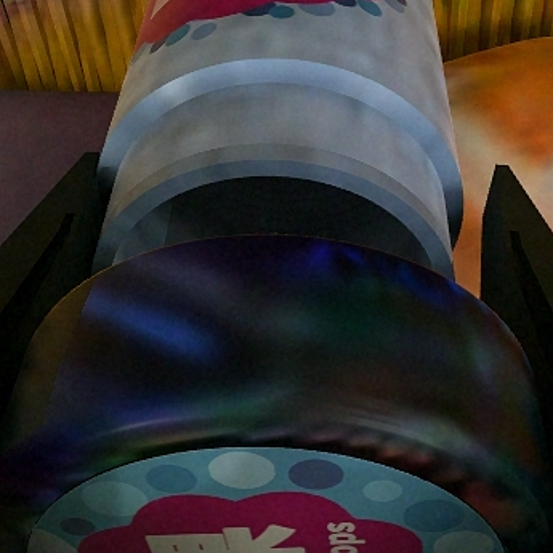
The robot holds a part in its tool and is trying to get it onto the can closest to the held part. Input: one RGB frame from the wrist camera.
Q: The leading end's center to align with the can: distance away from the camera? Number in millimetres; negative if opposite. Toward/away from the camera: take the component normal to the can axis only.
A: 0.5
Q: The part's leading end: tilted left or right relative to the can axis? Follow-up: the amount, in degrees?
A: 1° right
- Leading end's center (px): [282, 416]
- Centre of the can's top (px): [275, 302]
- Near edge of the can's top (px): [283, 158]
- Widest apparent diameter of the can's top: 367 px
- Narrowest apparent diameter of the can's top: 251 px
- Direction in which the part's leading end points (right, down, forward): [0.00, -0.68, 0.73]
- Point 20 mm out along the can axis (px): [265, 456]
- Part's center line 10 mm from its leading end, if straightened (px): [277, 507]
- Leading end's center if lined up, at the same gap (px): [267, 418]
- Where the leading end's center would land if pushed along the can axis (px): [288, 300]
